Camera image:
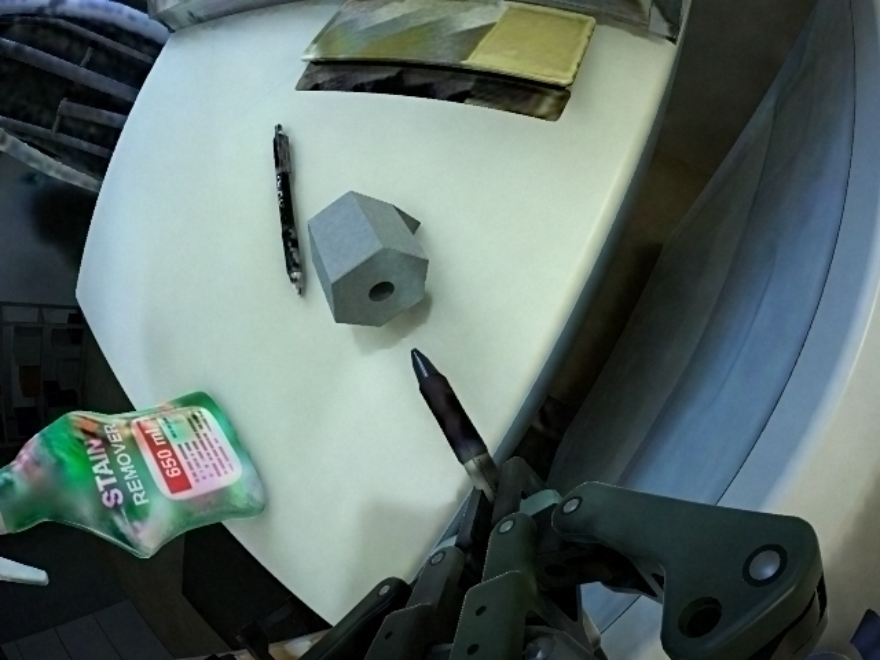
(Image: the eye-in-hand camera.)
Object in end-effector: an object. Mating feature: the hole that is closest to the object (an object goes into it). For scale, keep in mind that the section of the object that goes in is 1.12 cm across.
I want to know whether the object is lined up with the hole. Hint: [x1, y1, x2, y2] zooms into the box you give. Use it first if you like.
[300, 250, 500, 450]
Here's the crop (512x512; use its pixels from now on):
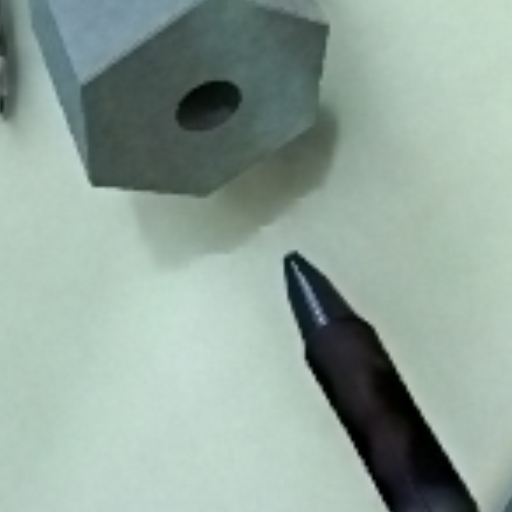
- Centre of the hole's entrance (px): [208, 106]
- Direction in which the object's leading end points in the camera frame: [-0.46, -0.76, 0.45]
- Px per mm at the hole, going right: 5.9
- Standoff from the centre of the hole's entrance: 31.8 mm
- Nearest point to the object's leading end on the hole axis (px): [284, 251]
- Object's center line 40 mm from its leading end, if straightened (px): [412, 482]
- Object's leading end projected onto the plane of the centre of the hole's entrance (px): [214, 112]
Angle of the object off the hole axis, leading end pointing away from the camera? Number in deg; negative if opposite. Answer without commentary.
-3.8
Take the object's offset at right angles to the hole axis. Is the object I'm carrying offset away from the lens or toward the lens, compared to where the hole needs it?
It's offset away from the lens.
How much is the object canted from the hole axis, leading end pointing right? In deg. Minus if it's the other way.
-0.6
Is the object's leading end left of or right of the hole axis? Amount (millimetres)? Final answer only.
Right, 0.5 mm
